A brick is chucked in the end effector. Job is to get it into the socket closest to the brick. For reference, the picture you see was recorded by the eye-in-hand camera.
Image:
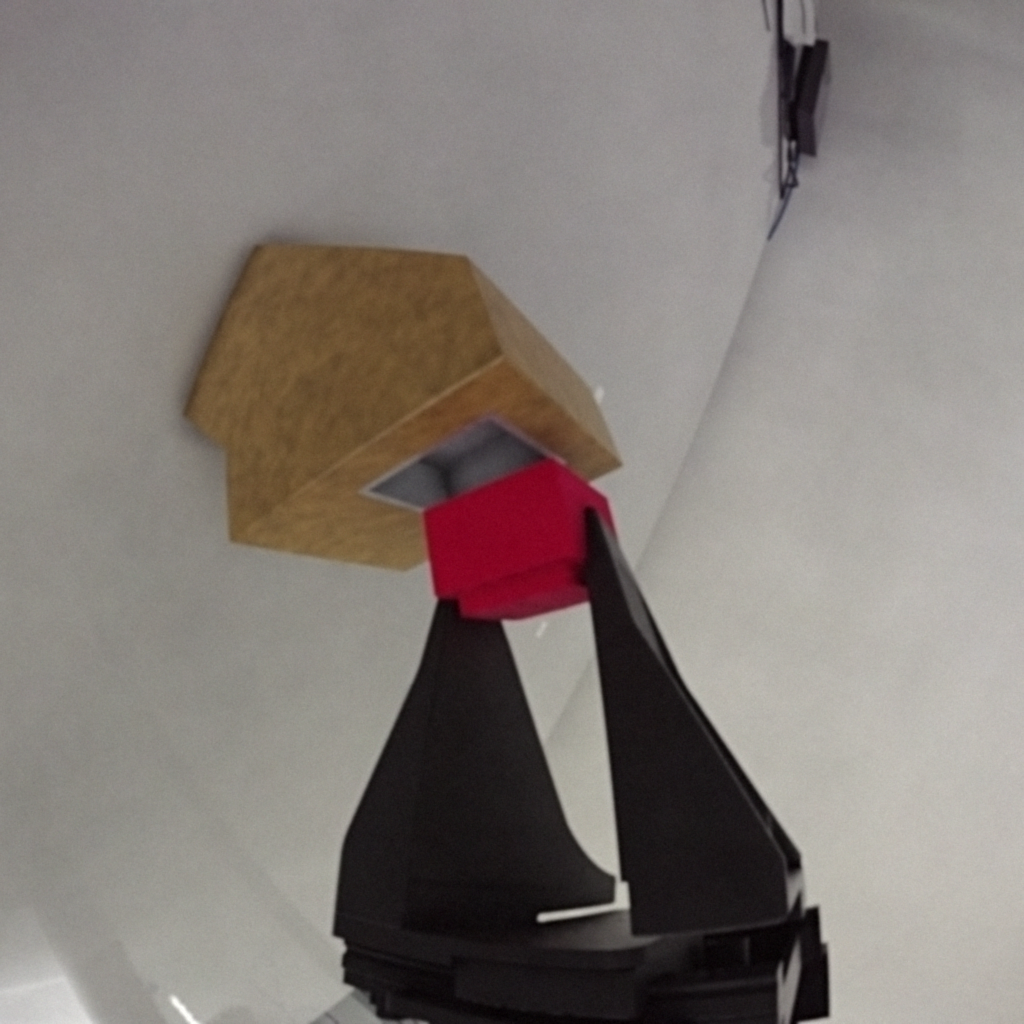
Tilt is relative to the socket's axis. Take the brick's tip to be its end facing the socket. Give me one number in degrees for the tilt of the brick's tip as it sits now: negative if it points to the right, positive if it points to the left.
-6°

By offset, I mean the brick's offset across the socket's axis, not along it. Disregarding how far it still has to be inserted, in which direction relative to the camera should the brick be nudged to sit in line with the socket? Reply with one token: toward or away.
toward

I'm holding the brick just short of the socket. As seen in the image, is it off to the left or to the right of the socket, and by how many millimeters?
To the right, 9.8 mm
